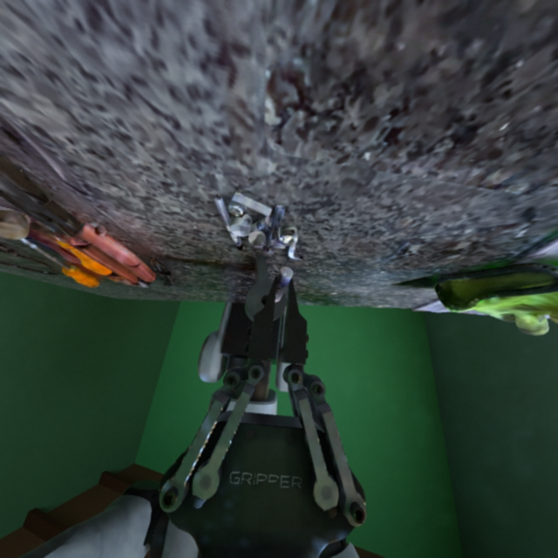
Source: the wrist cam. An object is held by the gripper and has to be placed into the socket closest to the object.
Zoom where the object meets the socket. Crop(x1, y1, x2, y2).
crop(220, 240, 320, 340)
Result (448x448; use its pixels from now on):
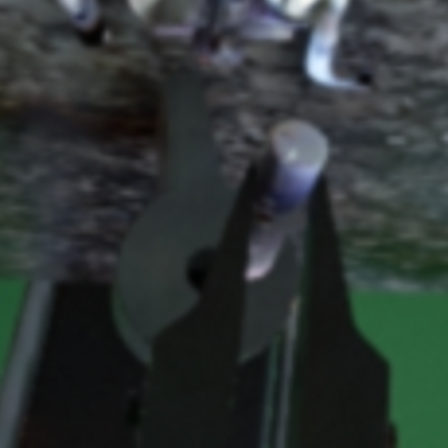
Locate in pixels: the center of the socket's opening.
(210, 270)
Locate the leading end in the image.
(246, 257)
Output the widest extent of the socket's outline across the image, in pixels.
48 px
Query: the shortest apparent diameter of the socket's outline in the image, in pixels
46 px
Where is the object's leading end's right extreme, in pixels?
(270, 258)
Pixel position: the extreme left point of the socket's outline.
(185, 269)
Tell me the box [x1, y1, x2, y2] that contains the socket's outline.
[185, 246, 233, 294]
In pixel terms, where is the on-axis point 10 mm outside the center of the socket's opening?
(215, 261)
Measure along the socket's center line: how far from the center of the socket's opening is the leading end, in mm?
Unclear when looking along the axis: roughly 36 to 58 mm. A side view would settle it.
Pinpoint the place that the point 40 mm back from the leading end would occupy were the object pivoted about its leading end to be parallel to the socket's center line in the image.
(289, 201)
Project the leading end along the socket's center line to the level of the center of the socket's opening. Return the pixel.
(218, 293)
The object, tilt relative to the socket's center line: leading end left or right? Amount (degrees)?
left, 1°
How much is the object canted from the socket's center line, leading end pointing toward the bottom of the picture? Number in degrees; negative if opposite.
11
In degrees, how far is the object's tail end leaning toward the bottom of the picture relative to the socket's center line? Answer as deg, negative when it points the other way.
-11
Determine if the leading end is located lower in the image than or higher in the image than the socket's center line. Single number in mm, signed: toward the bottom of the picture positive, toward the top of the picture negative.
5.8
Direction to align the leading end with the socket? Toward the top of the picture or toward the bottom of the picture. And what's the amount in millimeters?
up, 5.8 mm
